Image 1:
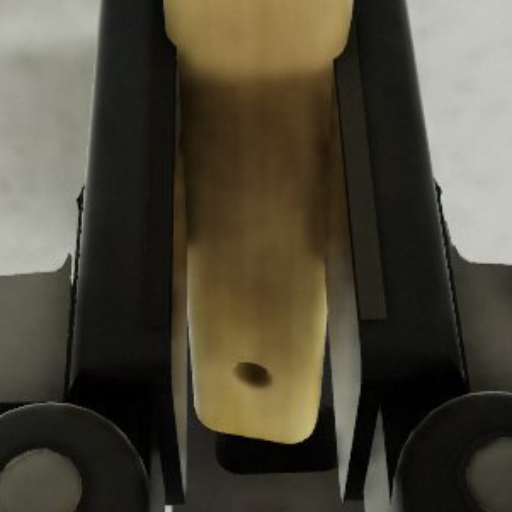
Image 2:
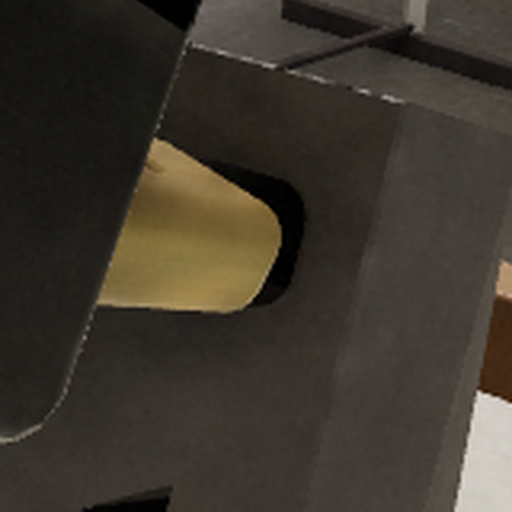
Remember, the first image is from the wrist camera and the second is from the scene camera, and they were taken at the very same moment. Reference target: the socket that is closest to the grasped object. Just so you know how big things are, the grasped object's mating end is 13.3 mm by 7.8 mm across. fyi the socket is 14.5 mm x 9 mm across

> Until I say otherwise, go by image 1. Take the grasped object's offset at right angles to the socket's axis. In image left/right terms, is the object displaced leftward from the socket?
Yes
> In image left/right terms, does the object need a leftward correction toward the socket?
No
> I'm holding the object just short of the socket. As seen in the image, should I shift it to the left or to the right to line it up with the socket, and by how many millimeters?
To the right, 2 mm
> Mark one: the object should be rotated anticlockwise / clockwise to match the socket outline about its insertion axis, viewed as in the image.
anticlockwise
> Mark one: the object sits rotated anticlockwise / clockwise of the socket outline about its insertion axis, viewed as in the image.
clockwise
